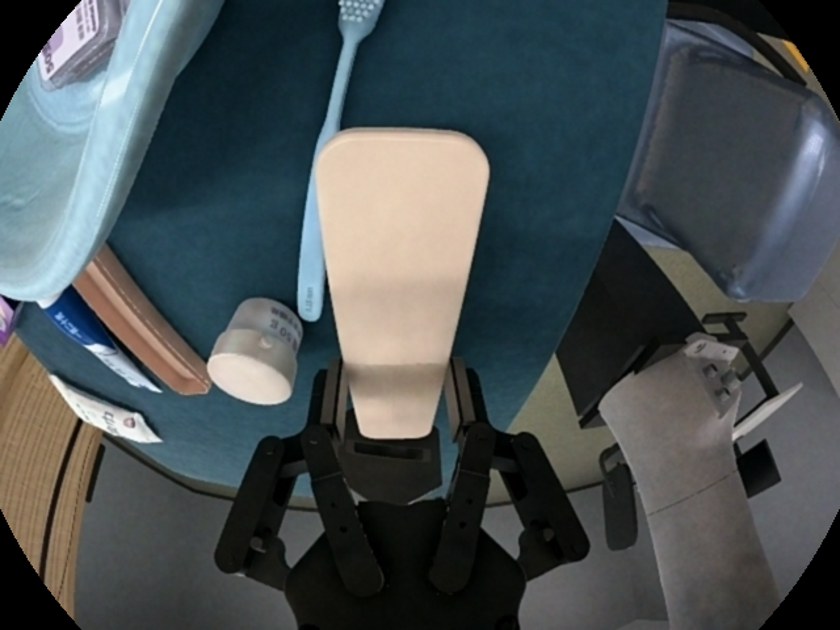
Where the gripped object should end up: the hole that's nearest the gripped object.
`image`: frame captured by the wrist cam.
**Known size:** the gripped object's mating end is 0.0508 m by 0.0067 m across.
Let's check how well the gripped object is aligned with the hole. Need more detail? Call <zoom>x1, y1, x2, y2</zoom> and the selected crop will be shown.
<zoom>240, 170, 610, 540</zoom>
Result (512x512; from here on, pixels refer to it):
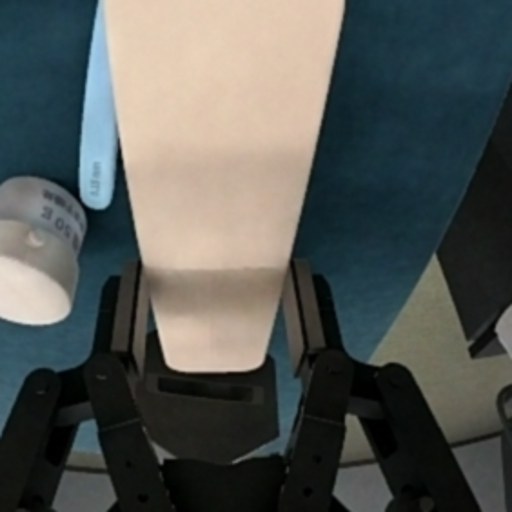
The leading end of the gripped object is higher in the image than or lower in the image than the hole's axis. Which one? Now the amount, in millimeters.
higher, 11.2 mm
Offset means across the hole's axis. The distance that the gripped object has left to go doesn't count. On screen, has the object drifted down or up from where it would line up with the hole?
Up
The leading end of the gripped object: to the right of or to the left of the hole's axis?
right
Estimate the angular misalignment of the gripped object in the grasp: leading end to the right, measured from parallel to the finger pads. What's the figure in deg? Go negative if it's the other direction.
0
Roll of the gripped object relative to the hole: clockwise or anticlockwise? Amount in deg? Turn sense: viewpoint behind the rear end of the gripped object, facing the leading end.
anticlockwise, 2°
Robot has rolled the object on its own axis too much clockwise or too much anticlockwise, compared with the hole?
anticlockwise
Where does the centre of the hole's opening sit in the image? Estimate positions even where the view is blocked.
(206,390)
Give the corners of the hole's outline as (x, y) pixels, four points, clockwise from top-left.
(158,376), (253,387), (253,402), (156,391)
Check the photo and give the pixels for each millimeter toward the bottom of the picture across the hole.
1.7
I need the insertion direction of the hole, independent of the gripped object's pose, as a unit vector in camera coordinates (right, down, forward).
[-0.33, 0.67, 0.67]
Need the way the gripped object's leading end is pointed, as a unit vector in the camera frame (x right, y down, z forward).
[-0.07, 0.68, 0.73]
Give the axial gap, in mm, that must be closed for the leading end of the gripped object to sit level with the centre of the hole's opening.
7.1 mm
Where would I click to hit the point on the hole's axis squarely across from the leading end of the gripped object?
(209,386)
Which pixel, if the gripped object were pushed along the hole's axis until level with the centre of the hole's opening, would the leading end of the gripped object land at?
(211,372)
